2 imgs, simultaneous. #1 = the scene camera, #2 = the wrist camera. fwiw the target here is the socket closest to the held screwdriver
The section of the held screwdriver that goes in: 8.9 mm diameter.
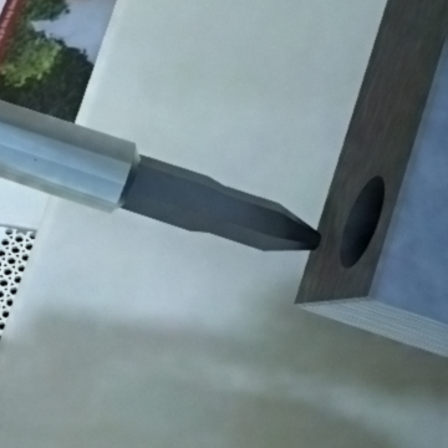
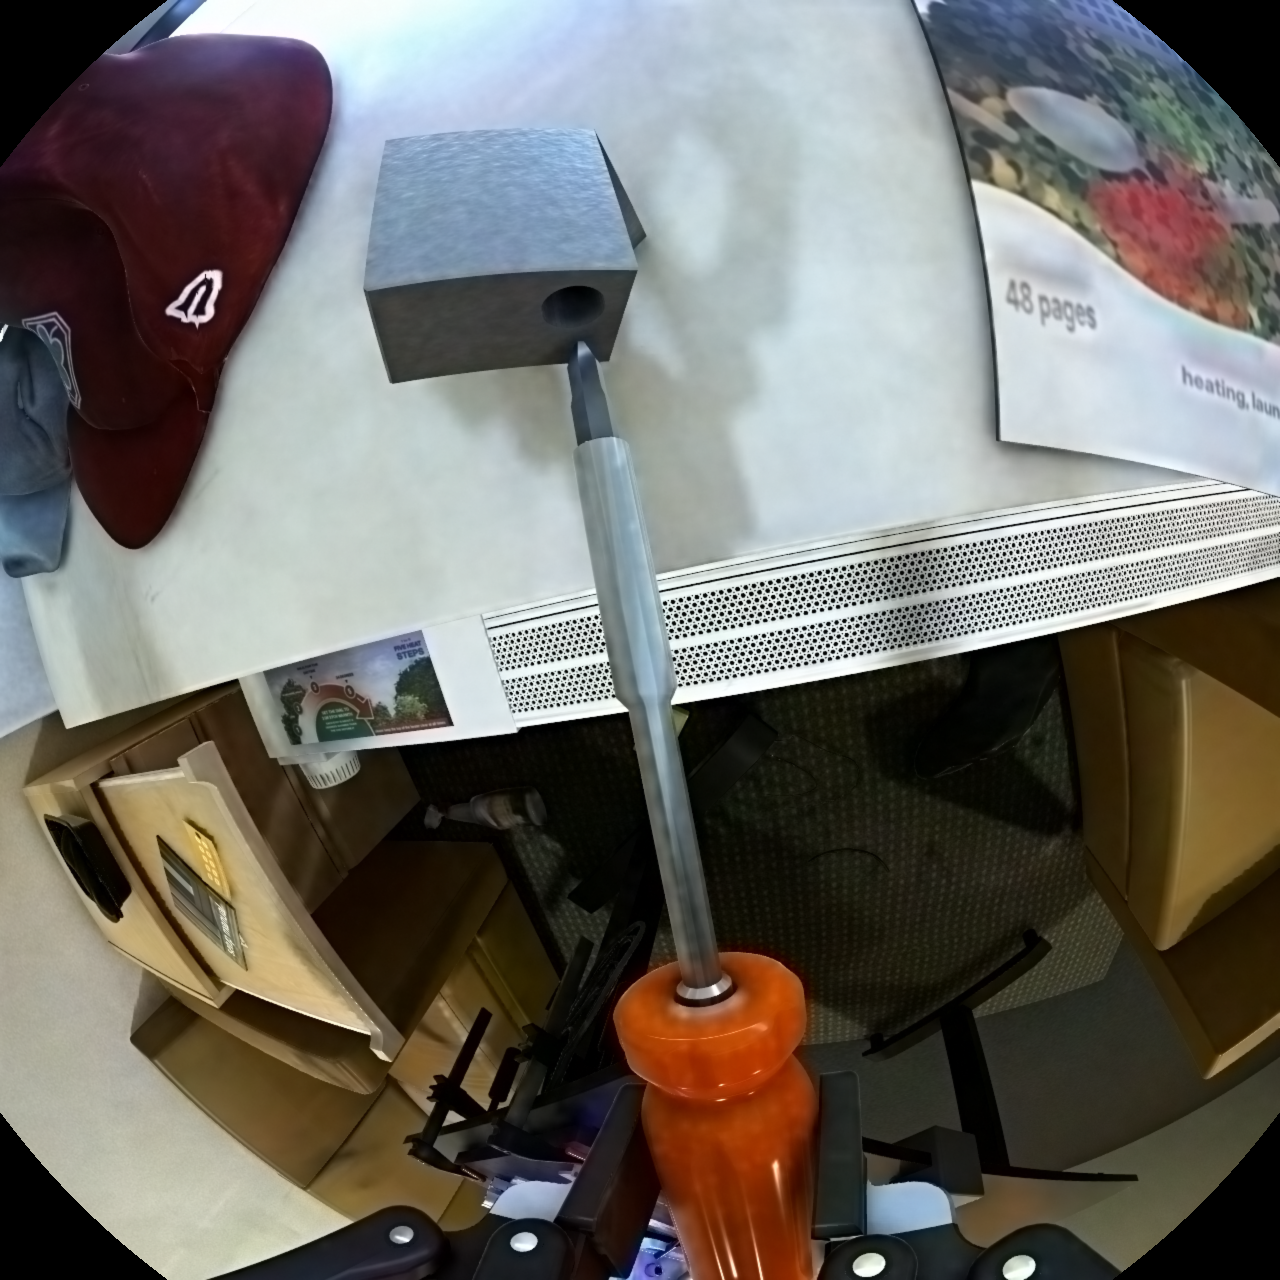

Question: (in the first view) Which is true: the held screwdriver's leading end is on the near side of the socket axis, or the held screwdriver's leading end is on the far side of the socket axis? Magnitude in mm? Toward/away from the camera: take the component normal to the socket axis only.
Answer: far side, 8 mm
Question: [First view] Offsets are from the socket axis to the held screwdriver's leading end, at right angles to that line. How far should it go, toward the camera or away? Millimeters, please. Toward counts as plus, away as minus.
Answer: +8 mm
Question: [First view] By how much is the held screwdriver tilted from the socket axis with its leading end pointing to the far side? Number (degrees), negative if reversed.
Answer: 0
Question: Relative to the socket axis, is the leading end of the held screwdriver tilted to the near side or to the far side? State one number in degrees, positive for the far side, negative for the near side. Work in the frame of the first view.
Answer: 0
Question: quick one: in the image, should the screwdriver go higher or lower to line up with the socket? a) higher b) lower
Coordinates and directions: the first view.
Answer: a
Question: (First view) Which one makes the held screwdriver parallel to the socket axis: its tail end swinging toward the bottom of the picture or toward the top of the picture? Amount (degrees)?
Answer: 0°
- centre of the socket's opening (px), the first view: [361, 222]
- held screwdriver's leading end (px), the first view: [317, 242]
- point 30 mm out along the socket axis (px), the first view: [76, 133]
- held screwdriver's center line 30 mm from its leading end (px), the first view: [51, 155]
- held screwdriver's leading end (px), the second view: [580, 344]
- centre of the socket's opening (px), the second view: [573, 307]
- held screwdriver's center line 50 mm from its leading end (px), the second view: [634, 629]
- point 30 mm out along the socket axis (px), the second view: [605, 468]
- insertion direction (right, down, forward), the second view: [-0.19, -0.97, 0.11]
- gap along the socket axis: 1 mm
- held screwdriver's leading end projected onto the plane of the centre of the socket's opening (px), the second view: [578, 338]
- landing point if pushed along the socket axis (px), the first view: [330, 246]
